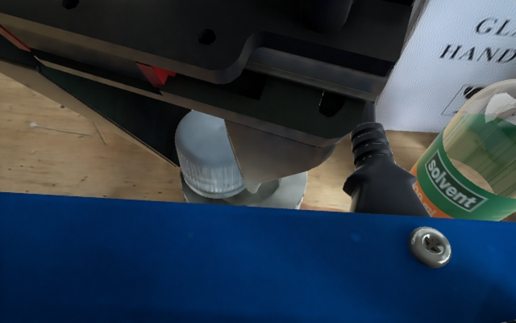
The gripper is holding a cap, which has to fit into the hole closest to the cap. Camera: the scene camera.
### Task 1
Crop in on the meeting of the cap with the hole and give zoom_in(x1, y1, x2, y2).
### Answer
zoom_in(100, 60, 350, 310)
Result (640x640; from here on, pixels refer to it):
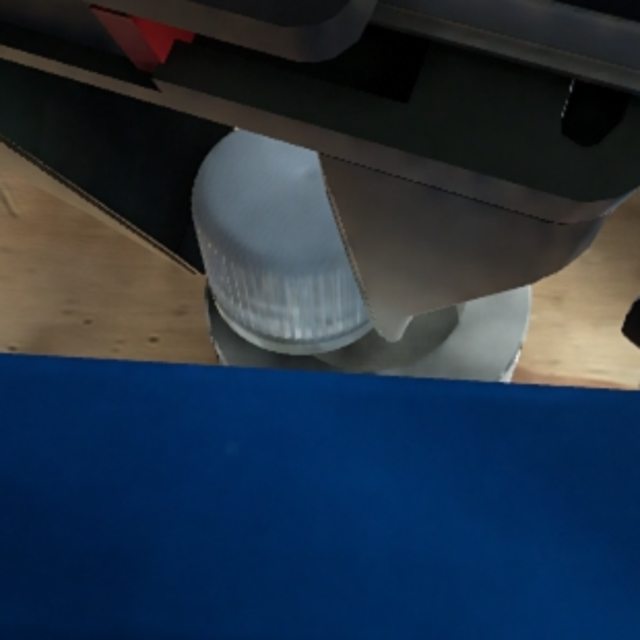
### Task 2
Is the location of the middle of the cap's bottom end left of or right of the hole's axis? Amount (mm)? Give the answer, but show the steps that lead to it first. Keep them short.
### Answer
Leading end at (305, 272), hole at (369, 281)
Gap along the axis ≈ 0.7 mm
Pushed straight in, it lands at (305, 274)
Its miss has a component of 63.6 px left
Scale that way ≈ 5.85 px/mm
Offset = 63.6 / 5.85 = 10.9 mm
So: 10.9 mm left
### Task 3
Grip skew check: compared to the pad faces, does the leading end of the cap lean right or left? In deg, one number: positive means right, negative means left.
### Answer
-1
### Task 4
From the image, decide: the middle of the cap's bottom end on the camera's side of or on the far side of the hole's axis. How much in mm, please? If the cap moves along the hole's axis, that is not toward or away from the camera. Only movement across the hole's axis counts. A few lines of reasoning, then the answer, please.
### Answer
Leading end at (305, 272), hole at (369, 281)
Gap along the axis ≈ 0.7 mm
Pushed straight in, it lands at (305, 274)
Its miss has a component of 10.1 px away from the camera
Scale that way ≈ 4.92 px/mm
Offset = 10.1 / 4.92 = 2.1 mm
So: 2.1 mm to the far side
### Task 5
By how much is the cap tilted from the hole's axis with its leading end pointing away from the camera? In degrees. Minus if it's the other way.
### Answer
-1
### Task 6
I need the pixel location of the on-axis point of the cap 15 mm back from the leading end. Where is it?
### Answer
(300, 218)
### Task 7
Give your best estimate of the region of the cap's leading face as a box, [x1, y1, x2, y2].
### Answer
[210, 200, 397, 354]
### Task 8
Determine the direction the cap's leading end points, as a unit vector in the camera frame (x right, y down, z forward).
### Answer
[-0.05, 0.57, 0.82]
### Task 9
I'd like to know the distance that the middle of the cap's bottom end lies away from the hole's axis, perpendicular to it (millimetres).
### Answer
11.1
